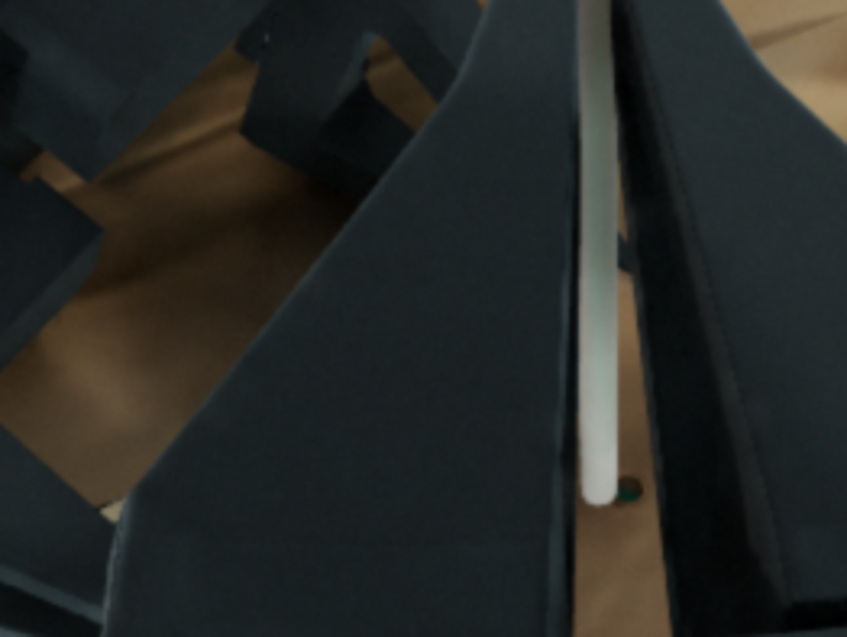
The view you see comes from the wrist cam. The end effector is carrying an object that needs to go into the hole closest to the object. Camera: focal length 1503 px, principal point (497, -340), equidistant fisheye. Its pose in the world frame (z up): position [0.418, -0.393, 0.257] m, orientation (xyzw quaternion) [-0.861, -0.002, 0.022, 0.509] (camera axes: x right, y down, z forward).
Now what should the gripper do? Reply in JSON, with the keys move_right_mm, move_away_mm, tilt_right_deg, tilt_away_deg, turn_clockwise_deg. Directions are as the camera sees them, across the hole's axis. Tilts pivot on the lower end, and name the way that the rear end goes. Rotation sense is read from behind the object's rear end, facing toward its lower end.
{"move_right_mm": 3.6, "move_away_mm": 2.1, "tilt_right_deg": 1, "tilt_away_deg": 0, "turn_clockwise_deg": 0}

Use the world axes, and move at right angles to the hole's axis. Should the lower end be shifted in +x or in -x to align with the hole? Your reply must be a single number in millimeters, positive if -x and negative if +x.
-3.7

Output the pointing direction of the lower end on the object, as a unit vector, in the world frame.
[0.02, 0.00, -1.00]

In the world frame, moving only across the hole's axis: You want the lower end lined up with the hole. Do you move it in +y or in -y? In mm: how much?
+y, 1.9 mm

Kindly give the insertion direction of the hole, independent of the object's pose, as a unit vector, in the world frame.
[0.00, 0.00, -1.00]

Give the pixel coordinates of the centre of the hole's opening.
(626, 489)

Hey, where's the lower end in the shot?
(599, 492)

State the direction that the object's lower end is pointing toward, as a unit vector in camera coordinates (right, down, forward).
[0.05, 0.88, 0.48]

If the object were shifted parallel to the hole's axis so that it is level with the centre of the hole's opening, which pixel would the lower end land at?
(599, 501)

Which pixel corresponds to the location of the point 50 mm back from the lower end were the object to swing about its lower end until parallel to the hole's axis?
(605, 271)
